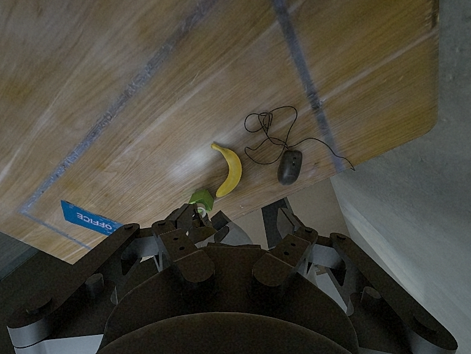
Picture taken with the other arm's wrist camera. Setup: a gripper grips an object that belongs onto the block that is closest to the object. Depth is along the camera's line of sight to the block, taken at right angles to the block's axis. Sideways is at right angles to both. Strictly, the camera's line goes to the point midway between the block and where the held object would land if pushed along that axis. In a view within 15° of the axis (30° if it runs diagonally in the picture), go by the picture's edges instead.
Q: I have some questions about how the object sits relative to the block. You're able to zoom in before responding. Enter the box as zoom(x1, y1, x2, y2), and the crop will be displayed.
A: zoom(160, 150, 260, 250)
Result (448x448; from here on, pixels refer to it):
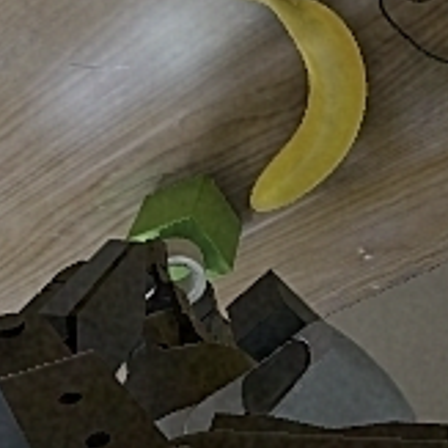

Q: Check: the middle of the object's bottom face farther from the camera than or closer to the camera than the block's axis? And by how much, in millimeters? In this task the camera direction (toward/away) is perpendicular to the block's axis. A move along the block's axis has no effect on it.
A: Can't tell exactly from this view: probably between 13 mm closer and 2 mm closer. A closer look or another angle would help.

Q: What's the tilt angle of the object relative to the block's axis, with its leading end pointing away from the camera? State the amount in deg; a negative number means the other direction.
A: 15

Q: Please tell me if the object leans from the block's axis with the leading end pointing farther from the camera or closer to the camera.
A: Farther

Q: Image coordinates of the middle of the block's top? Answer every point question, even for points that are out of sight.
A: (179, 257)

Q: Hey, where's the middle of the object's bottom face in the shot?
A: (173, 263)

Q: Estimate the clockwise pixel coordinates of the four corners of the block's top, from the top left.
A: (123, 241), (191, 216), (233, 273), (167, 295)

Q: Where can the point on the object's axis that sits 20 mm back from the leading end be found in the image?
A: (174, 280)

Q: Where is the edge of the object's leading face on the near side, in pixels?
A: (180, 237)

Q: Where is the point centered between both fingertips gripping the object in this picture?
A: (173, 274)

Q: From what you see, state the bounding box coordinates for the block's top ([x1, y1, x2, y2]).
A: [123, 216, 233, 295]

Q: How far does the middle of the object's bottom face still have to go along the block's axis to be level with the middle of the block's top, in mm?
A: Can't tell exactly at this size: about 0 to 42 mm. A closer look would settle it.

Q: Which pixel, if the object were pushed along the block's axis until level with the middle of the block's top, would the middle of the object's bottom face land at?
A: (177, 251)
